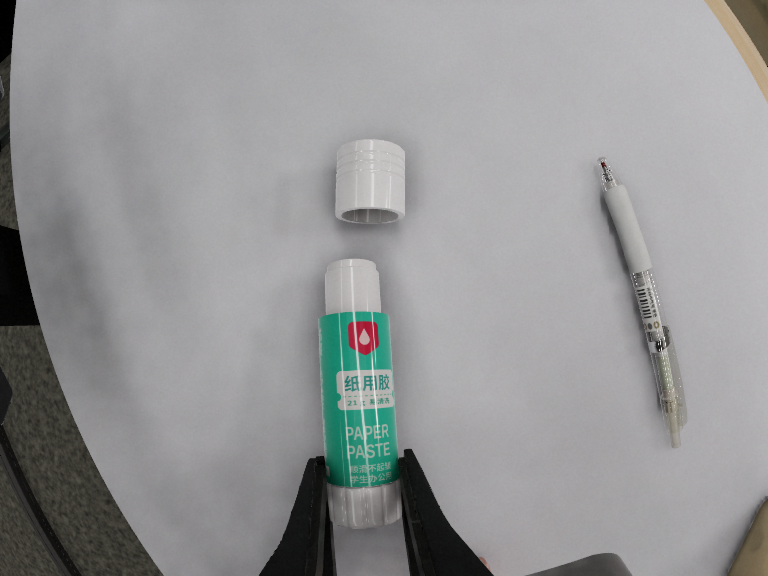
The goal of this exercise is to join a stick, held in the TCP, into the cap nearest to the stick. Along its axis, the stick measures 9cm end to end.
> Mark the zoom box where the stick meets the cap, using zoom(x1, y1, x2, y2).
zoom(230, 150, 540, 460)
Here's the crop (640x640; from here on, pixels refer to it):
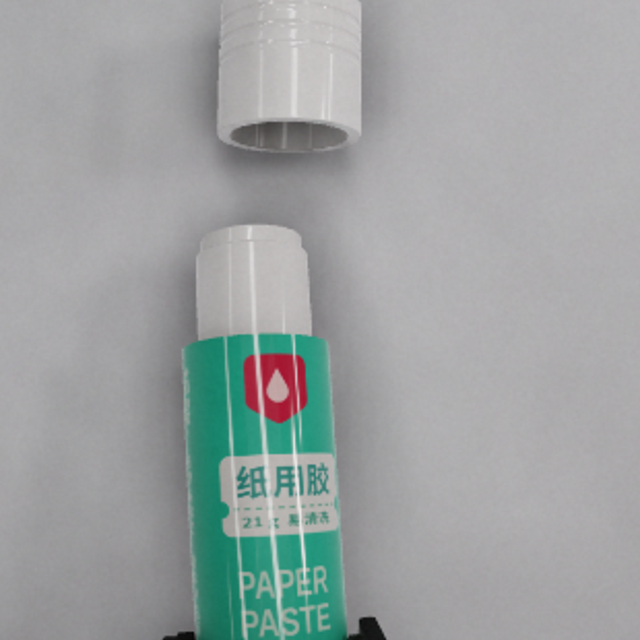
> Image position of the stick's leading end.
(250, 240)
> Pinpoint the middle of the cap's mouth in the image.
(289, 137)
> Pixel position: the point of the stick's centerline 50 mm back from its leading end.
(265, 530)
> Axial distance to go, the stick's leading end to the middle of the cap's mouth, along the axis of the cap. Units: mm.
18.1 mm
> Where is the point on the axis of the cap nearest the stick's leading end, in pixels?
(287, 238)
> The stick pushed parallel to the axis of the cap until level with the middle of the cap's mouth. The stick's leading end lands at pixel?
(252, 140)
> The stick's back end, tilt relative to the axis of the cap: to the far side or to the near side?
Near side
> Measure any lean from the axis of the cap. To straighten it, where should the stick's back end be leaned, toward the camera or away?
It should be leaned away from the camera.
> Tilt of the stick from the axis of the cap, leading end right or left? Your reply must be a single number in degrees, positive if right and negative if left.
-3
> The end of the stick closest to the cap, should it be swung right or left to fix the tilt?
It should be swung right.
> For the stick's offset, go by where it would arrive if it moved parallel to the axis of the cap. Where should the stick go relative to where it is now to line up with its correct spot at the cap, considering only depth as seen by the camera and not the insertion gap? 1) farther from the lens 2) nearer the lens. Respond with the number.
2
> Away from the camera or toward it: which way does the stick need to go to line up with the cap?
toward
